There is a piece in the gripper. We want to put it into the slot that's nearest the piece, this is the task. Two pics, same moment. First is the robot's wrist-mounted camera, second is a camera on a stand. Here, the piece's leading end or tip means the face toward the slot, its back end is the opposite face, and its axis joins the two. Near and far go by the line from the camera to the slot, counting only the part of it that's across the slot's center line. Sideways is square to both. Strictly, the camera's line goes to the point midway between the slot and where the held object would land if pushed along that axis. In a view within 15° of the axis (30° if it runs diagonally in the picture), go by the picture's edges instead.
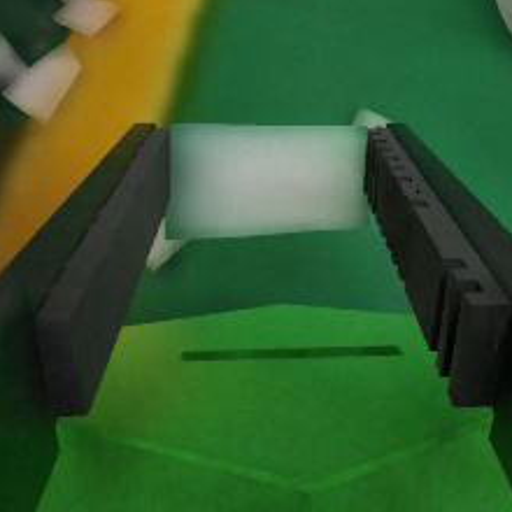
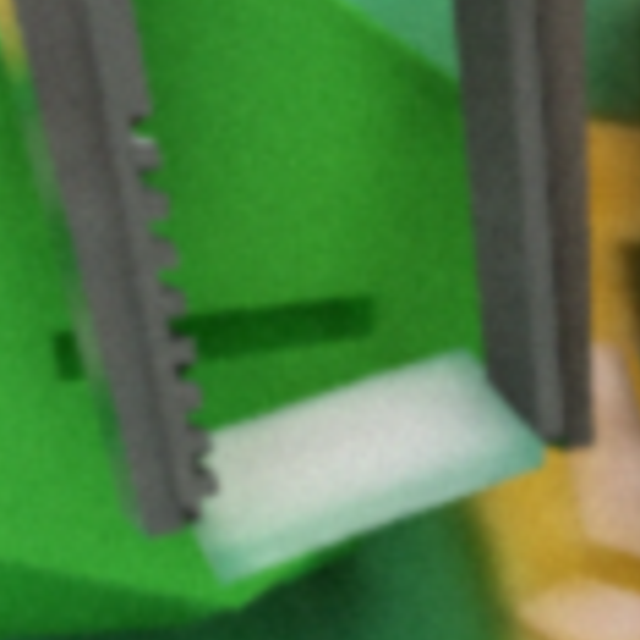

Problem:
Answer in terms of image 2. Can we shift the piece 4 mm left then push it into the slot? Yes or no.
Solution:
No. Twist the piece 9° clockwise, as seen from its back end. Then make that move, and slide it straight in.
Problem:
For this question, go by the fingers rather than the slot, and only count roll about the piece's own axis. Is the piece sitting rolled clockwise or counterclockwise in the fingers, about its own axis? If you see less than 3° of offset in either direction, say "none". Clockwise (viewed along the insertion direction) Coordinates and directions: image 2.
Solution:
counterclockwise
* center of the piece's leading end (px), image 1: [270, 236]
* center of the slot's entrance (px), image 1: [291, 353]
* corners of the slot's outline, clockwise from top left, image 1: [182, 351], [396, 345], [405, 355], [177, 361]
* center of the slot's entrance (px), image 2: [224, 334]
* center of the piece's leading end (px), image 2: [318, 404]
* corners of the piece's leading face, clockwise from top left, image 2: [153, 444], [465, 345], [466, 368], [160, 467]
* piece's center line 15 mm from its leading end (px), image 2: [372, 479]
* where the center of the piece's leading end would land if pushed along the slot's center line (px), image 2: [253, 316]
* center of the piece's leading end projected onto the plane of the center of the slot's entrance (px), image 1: [271, 357]
